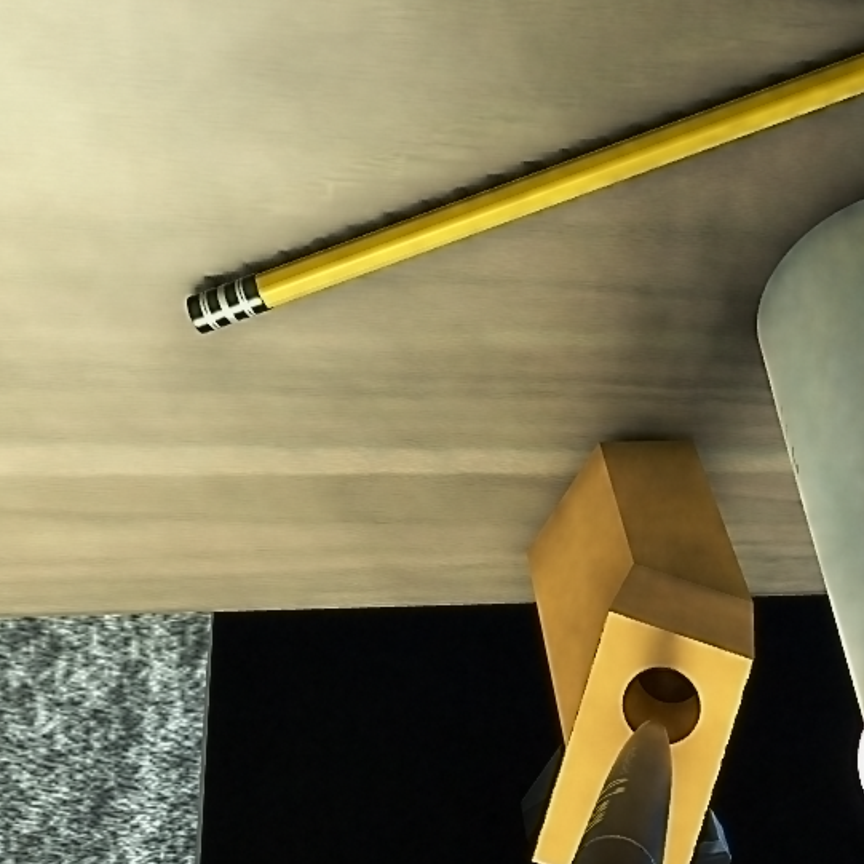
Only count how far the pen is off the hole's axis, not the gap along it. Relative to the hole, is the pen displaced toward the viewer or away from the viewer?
Away from the viewer
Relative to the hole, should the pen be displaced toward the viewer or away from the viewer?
Toward the viewer
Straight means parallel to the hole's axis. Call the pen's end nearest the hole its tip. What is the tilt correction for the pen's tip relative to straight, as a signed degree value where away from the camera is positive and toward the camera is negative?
-4°
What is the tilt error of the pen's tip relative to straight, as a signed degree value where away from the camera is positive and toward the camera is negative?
+4°
